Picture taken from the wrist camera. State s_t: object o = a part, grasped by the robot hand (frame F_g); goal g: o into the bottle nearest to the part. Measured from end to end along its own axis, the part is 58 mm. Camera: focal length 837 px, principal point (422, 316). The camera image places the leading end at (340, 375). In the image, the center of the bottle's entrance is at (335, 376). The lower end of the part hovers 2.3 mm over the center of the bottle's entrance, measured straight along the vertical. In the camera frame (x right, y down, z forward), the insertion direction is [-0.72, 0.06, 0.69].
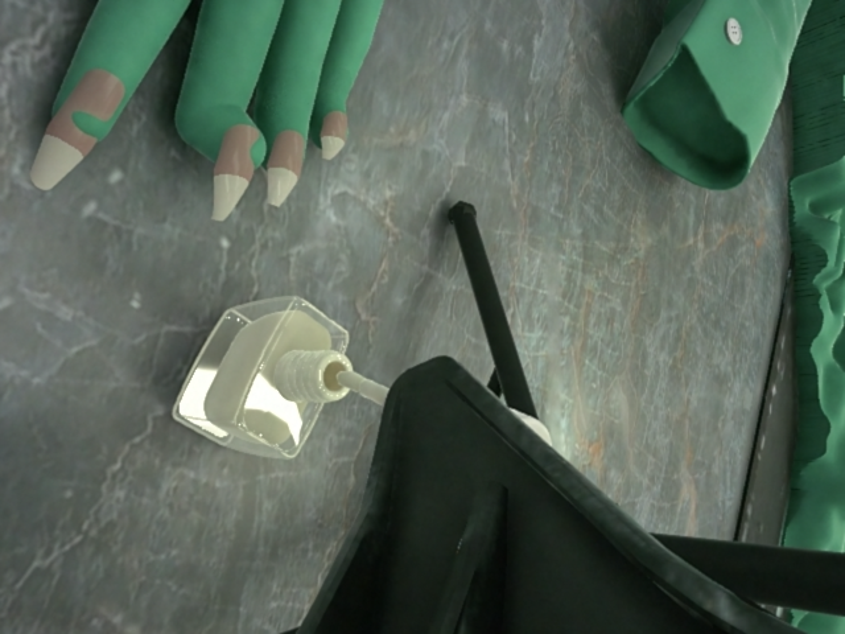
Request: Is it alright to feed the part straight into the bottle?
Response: Not yet. Swing the part's back end 15° toward the top of the picture and 9° away from the viewer, pivoting on its leading end. Then slide it straight in.
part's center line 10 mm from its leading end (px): (365, 387)
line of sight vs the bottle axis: 40°
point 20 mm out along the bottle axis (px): (398, 375)
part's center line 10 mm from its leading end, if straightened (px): (371, 374)
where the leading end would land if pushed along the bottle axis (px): (334, 375)
